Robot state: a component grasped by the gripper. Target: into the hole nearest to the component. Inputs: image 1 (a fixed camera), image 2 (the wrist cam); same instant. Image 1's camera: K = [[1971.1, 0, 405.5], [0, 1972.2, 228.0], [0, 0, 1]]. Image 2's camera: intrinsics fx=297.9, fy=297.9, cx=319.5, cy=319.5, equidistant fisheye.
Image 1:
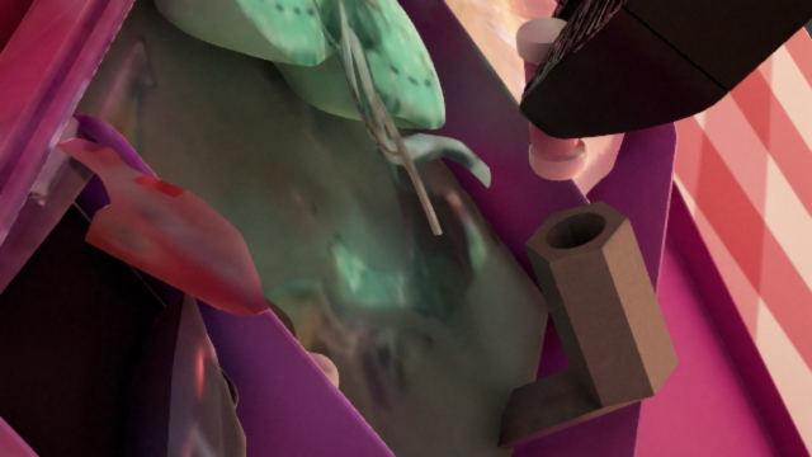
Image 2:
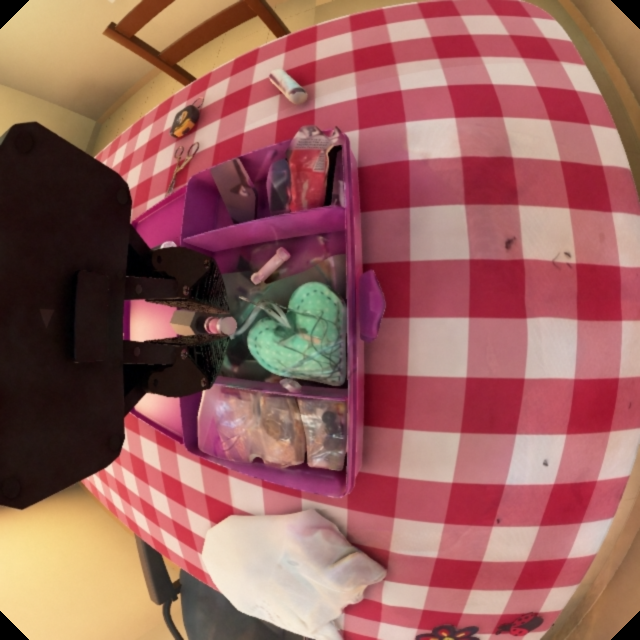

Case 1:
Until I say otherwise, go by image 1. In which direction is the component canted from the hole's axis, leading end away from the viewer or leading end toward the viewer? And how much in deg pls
away, 6°

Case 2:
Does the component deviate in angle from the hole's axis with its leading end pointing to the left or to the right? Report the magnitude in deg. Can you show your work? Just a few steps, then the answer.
Leading end at [559, 166]
30 mm back along its center line: [553, 45]
If it were straight, that would be at [516, 48]
The difference has a component of 36.3 px to the right
At about 4.79 px/mm, that's 36.3 / 4.79 = 7.6 mm
Its tail end leans asin(7.6 / 30) = 15° that way, so its leading end points to the left
Answer: left, 15°

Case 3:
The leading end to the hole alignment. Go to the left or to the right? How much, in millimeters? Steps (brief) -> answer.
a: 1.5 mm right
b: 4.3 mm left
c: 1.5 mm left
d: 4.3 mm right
Leading end at [559, 166], hole at [575, 230]
Gap along the axis ≈ 17.1 mm
Pushed straight in, it lands at [582, 230]
Its miss has a component of 6.6 px to the right
Scale that way ≈ 4.52 px/mm
Offset = 6.6 / 4.52 = 1.5 mm
Answer: c
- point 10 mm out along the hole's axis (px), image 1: [562, 193]
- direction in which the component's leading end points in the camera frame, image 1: [0.08, 0.83, 0.55]
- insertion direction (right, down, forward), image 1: [0.34, 0.82, 0.47]
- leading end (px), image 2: [212, 325]
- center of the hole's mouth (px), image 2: [203, 324]
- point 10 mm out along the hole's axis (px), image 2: [209, 325]
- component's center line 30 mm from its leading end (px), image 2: [224, 327]
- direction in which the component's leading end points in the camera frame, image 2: [-0.59, -0.04, 0.81]
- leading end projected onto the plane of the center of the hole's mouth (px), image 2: [201, 323]

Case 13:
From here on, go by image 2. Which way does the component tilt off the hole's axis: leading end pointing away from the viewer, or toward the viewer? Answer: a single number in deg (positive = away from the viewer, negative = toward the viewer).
16
